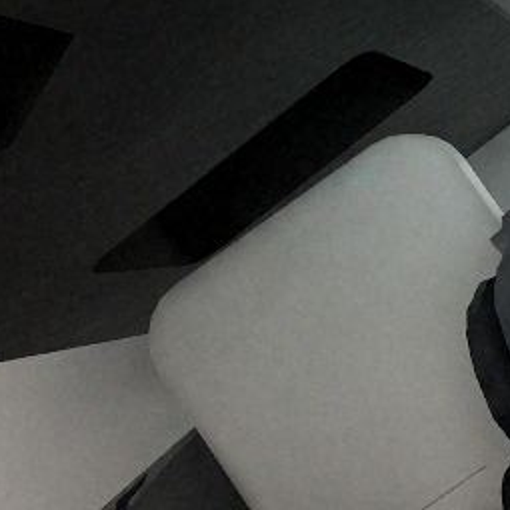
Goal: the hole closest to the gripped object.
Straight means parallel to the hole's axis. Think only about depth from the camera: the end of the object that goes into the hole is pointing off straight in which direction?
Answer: Toward the camera
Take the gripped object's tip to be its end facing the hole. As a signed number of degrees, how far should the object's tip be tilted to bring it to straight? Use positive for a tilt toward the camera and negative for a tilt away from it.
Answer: -10°
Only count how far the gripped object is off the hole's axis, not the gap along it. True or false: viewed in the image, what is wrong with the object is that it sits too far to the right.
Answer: False
